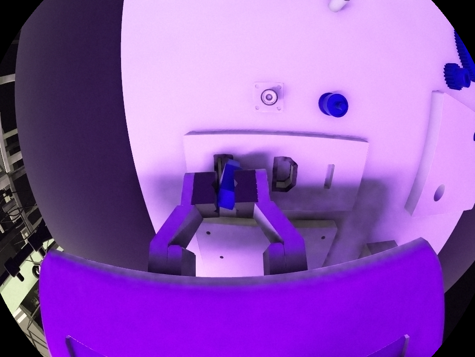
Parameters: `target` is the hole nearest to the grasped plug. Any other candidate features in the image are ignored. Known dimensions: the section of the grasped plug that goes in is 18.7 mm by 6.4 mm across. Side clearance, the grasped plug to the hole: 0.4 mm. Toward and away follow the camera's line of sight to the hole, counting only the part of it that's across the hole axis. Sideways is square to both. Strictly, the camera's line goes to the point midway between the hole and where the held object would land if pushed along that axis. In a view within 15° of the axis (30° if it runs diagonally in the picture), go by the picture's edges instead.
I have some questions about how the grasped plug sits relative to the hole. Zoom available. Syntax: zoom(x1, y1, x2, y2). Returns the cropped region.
zoom(190, 130, 290, 230)
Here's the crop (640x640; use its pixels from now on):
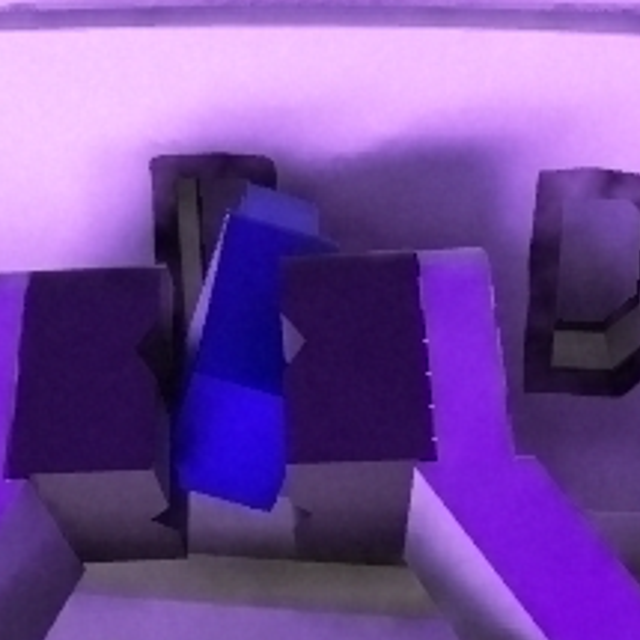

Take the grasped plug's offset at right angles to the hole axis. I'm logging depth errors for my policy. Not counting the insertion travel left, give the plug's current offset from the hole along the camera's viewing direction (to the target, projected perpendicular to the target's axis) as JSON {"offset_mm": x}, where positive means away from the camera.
{"offset_mm": -2.6}

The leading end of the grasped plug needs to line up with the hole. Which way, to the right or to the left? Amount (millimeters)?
3.2 mm left

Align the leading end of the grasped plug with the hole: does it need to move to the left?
Yes

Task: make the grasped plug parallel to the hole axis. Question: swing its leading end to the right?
Yes

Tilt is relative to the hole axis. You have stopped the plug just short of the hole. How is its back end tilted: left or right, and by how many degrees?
Right, 7°

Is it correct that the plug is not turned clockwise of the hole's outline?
No

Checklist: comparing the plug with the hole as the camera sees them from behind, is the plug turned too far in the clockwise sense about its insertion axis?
Yes

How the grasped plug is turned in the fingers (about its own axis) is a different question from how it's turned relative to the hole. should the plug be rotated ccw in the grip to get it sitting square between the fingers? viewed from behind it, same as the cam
yes

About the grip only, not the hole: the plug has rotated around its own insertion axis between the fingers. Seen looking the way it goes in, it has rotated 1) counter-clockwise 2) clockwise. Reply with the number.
2
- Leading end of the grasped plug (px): (250, 282)
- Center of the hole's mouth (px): (217, 273)
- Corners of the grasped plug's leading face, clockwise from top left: (247, 182), (316, 203), (253, 376), (189, 357)
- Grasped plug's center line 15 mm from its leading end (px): (242, 363)
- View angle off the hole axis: 27°
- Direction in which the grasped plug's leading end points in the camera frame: [0.00, -0.45, 0.89]
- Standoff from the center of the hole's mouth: 4.2 mm
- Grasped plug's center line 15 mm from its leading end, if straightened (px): (218, 361)
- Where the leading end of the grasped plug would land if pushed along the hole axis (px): (258, 264)
